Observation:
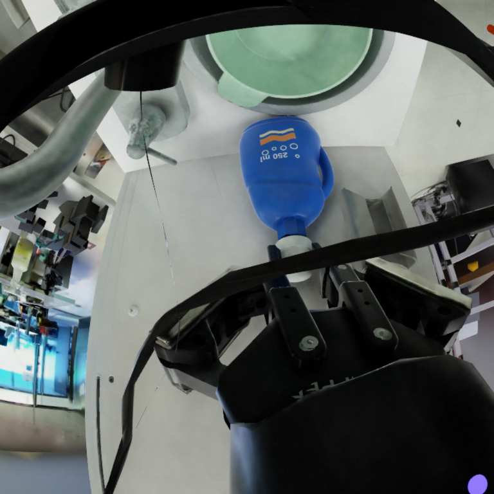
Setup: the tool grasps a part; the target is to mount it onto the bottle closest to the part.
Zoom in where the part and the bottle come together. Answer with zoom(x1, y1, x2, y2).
zoom(240, 210, 340, 310)
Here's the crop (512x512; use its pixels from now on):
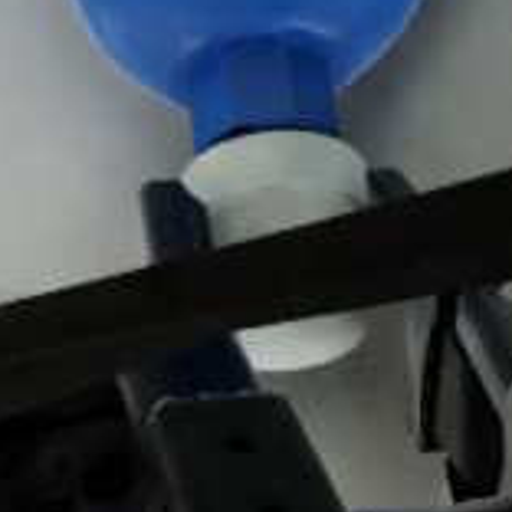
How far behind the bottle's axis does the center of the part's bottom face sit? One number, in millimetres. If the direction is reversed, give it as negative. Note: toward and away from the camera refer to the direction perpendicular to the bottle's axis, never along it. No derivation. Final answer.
4.0
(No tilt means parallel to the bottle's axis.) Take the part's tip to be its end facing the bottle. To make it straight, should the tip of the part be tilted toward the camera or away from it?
The tip should be tilted 3.6° toward the camera.
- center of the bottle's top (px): (267, 156)
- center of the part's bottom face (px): (272, 179)
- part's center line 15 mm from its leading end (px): (286, 281)
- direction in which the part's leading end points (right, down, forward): [-0.03, -0.86, 0.51]
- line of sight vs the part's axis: 59.7°
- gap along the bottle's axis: 1.5 mm
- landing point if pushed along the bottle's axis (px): (271, 170)
